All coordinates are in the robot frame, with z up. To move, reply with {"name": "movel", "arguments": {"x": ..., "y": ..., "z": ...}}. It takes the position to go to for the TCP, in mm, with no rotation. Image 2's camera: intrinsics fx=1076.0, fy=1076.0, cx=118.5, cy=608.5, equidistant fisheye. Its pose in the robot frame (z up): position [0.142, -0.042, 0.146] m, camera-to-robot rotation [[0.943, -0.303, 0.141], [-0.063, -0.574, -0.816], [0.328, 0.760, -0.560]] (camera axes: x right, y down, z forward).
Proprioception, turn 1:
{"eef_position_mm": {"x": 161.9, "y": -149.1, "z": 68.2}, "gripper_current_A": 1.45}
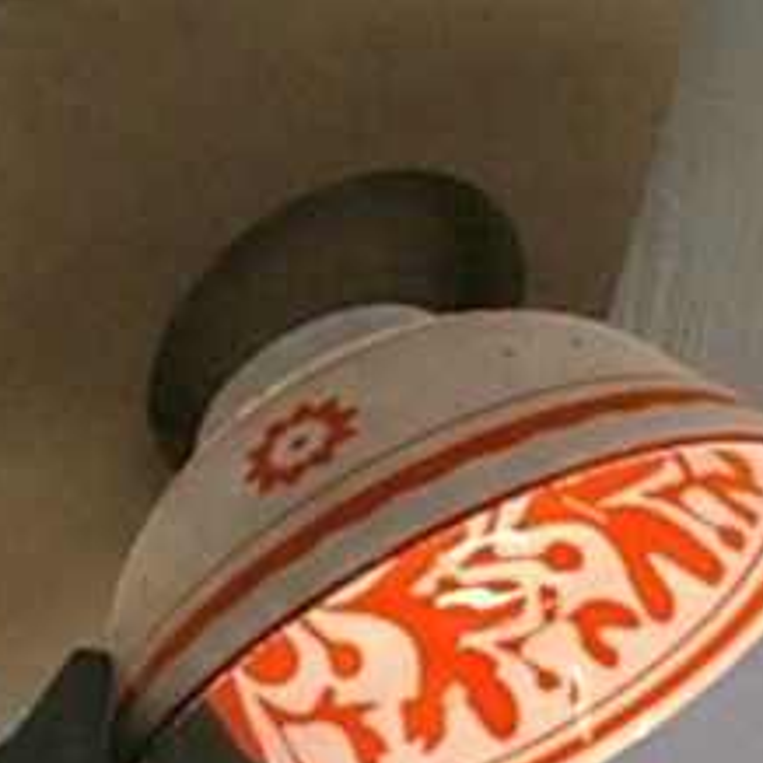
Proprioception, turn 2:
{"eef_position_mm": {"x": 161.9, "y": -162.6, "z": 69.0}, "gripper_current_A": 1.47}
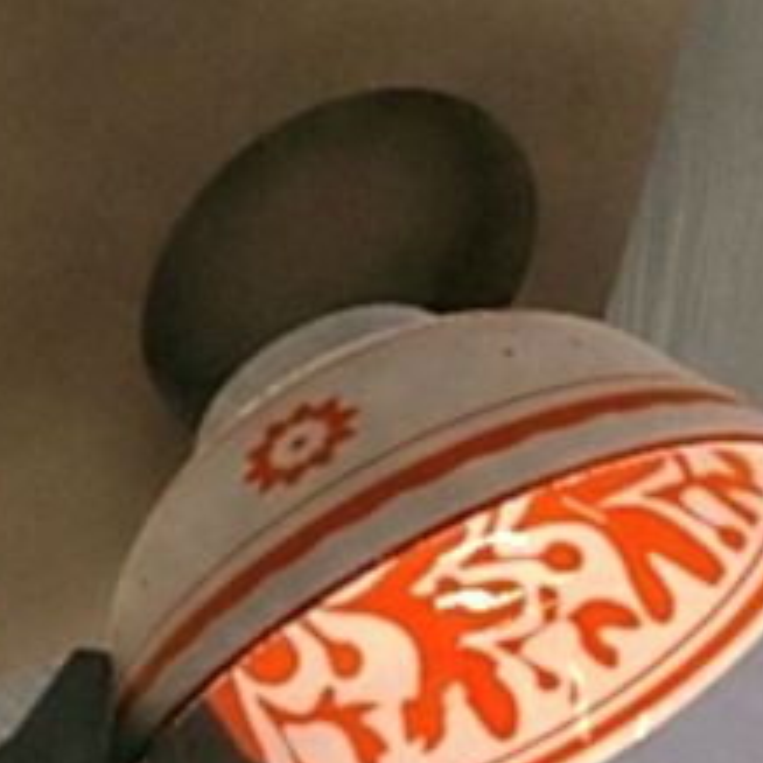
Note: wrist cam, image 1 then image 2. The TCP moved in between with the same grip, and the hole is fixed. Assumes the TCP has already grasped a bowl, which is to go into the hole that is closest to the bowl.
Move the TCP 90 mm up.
{"name": "movel", "arguments": {"x": 161.9, "y": -162.6, "z": 159.0}}
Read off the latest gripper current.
1.47 A
